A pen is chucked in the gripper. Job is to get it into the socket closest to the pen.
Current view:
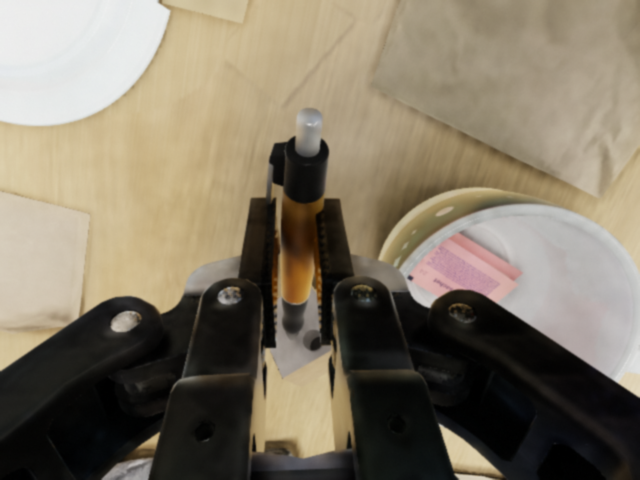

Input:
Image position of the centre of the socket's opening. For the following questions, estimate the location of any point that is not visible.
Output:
[313, 340]

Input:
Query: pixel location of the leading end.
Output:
[291, 337]

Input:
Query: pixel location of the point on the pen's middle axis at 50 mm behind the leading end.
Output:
[295, 294]

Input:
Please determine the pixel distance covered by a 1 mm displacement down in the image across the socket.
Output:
2.0

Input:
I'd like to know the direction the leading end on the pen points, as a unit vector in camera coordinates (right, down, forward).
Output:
[-0.08, 0.54, 0.84]

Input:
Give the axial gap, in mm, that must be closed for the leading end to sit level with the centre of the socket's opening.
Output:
4.1 mm

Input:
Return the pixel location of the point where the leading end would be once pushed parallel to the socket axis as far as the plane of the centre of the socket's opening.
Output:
[293, 339]

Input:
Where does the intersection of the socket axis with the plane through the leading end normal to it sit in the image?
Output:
[311, 338]

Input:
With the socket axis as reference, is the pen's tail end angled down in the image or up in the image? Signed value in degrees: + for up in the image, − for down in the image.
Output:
8

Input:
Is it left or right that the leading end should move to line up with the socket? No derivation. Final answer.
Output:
right

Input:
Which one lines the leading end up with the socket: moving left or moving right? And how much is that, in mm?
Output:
right, 9.9 mm

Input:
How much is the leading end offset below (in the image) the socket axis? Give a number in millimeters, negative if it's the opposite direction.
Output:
-0.6

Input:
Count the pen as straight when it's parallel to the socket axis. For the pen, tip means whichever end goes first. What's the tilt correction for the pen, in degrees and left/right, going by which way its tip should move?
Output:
16° right

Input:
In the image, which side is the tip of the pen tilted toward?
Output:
Left
